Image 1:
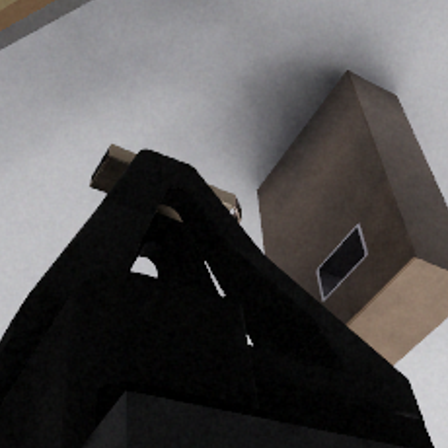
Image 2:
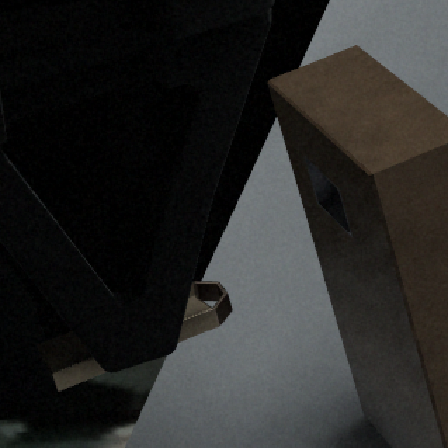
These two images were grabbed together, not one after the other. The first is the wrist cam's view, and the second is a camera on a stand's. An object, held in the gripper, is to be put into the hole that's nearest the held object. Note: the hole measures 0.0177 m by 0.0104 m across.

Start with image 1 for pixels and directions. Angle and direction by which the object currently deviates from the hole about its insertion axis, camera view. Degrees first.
4° clockwise
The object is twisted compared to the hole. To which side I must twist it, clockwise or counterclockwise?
Counterclockwise
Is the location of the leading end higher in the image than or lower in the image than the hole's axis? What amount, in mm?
0 mm
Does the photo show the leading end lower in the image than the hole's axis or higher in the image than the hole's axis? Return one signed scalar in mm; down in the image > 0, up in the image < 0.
0
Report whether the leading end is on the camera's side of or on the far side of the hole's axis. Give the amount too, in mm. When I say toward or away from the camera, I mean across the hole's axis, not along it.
Far side, 10 mm
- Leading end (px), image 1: [236, 220]
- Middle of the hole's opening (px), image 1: [340, 262]
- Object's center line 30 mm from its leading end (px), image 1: [129, 176]
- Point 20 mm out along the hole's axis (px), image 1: [274, 236]
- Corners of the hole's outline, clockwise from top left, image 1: [357, 226], [365, 255], [324, 298], [318, 269]
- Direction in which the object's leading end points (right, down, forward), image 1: [0.85, 0.37, 0.37]
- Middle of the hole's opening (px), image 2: [328, 196]
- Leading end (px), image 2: [226, 295]
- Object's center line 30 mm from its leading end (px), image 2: [83, 353]
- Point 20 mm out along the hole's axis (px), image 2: [236, 234]
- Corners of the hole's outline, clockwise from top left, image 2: [305, 158], [338, 189], [350, 235], [318, 202]
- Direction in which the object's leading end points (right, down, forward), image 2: [0.92, -0.36, 0.18]
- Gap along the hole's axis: 27 mm
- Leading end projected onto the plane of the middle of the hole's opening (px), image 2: [349, 244]
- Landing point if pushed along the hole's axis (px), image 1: [322, 253]
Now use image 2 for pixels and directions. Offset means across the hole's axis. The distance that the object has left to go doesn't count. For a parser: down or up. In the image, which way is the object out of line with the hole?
down
